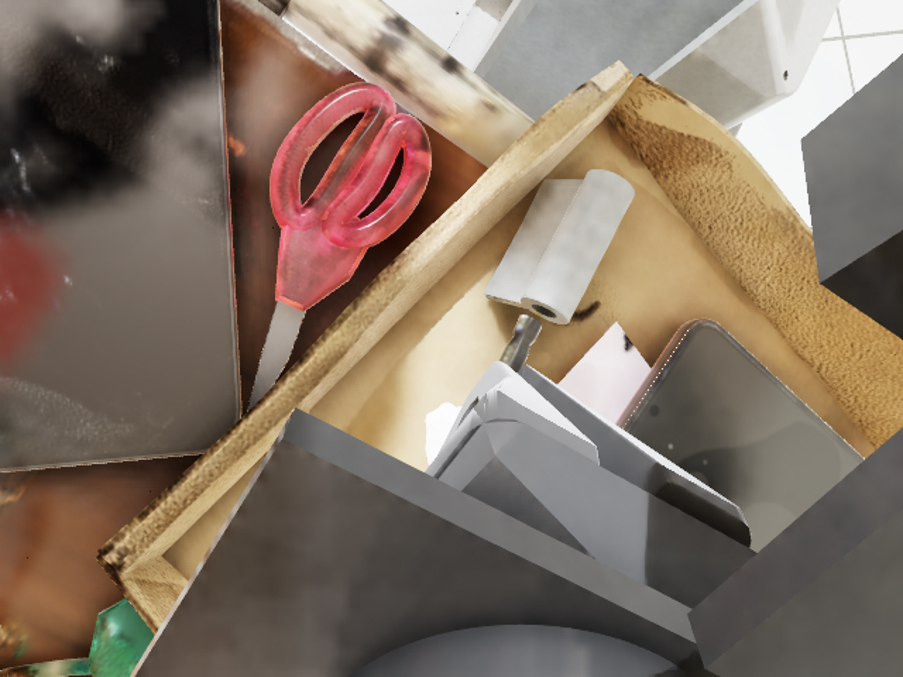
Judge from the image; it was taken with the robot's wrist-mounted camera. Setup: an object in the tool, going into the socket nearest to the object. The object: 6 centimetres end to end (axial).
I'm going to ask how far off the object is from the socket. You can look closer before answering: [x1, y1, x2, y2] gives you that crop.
[460, 260, 610, 410]
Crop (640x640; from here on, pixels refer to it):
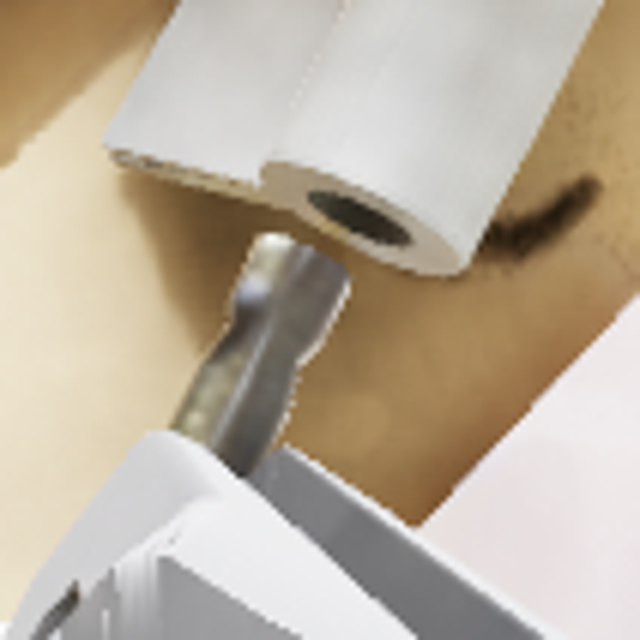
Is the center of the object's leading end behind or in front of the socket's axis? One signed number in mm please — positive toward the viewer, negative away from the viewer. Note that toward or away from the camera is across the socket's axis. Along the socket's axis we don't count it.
2.0
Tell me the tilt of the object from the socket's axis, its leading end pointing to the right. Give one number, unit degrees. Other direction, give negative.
-1
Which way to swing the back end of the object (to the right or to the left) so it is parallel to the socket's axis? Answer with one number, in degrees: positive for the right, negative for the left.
-1
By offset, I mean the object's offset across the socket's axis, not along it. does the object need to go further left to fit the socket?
no
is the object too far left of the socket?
yes
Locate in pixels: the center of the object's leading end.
(309, 251)
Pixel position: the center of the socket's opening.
(360, 219)
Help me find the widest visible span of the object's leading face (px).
103 px
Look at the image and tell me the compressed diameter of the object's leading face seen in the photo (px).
26 px
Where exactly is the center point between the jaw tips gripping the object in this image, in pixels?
(175, 520)
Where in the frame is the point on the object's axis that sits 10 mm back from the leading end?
(239, 387)
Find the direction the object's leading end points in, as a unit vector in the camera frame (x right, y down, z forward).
[0.46, -0.87, 0.18]
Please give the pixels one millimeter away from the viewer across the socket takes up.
4.0
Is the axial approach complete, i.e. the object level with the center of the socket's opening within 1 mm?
No
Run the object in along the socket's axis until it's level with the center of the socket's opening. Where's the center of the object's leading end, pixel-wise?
(337, 198)
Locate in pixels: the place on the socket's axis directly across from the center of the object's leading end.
(332, 271)
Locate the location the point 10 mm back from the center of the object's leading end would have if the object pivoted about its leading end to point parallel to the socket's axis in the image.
(237, 387)
